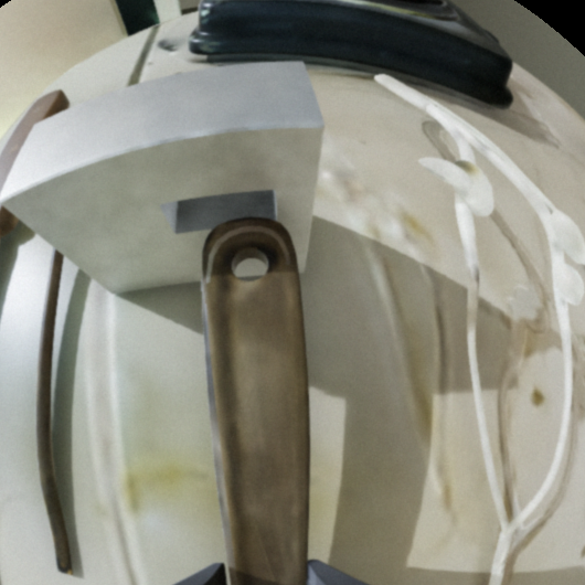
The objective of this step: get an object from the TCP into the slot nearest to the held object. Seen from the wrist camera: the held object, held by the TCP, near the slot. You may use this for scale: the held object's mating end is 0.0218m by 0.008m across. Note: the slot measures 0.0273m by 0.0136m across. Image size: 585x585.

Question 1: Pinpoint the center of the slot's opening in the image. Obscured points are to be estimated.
[220, 212]

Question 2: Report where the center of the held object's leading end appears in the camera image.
[247, 223]

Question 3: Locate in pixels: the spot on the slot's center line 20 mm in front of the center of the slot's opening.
[220, 283]

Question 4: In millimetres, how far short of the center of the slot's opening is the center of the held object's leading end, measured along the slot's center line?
2.2 mm

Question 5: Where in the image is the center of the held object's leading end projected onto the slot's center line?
[220, 219]

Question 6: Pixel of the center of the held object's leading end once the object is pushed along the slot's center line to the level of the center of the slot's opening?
[247, 216]

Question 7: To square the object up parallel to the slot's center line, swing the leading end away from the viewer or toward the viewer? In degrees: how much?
8 deg away

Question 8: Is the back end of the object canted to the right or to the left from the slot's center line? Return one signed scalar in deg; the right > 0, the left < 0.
0

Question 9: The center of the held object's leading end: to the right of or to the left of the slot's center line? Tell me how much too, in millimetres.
6.6 mm right

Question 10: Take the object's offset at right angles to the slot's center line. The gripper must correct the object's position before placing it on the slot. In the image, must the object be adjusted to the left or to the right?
To the left

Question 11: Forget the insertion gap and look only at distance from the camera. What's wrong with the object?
Too far from the camera.

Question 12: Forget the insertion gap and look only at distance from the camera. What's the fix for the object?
Move it toward the camera.

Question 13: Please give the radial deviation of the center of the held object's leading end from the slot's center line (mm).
7.0
